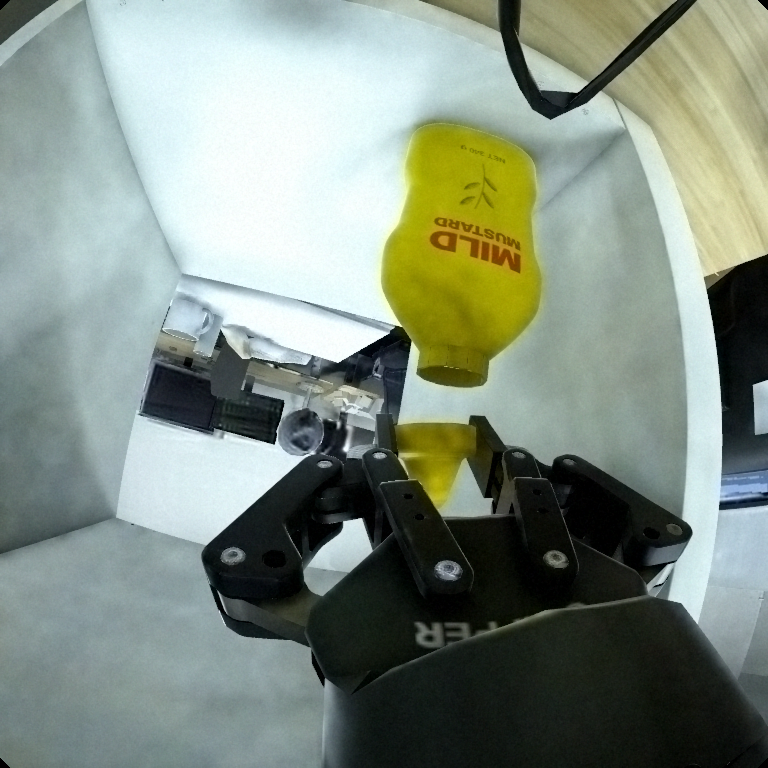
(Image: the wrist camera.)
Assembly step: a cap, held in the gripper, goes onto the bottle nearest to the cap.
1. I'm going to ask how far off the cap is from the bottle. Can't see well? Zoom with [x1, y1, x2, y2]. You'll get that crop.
[310, 320, 510, 520]
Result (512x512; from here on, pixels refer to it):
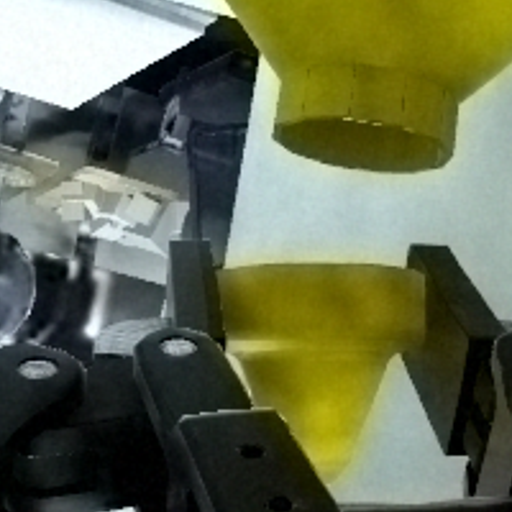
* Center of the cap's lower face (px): (314, 278)
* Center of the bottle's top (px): (361, 147)
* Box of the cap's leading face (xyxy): [203, 261, 425, 292]
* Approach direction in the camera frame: [0.17, -0.95, 0.24]
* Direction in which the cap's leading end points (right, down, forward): [0.02, -0.97, 0.26]
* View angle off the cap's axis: 82°
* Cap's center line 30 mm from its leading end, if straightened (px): (285, 451)
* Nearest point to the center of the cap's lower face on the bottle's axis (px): (342, 281)
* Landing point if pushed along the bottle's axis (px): (333, 146)
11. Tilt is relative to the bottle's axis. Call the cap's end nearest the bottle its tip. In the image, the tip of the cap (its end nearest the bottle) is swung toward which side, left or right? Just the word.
left
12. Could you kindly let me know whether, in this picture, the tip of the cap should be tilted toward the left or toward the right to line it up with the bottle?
The tip should be tilted toward the right.
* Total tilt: 9°
